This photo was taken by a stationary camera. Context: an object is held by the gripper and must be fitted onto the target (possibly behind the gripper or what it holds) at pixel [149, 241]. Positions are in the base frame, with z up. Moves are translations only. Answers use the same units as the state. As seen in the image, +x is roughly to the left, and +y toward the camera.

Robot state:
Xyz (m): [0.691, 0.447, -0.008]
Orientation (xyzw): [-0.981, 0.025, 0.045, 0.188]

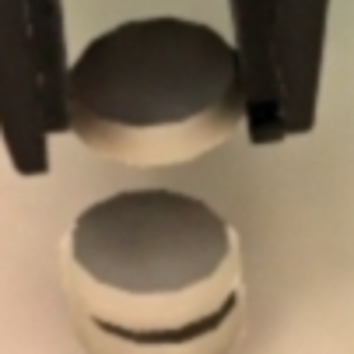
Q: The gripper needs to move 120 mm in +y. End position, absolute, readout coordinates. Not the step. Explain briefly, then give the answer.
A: Now at [0.691, 0.447, -0.008]
Move by [0.000, 0.120, 0.000]
x: 0.691 + 0.000 = 0.691
y: 0.447 + 0.120 = 0.567
z: -0.008 + 0.000 = -0.008
Answer: [0.691, 0.567, -0.008]
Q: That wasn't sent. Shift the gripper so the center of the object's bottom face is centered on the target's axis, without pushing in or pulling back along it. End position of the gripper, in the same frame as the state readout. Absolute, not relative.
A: [0.692, 0.451, -0.008]
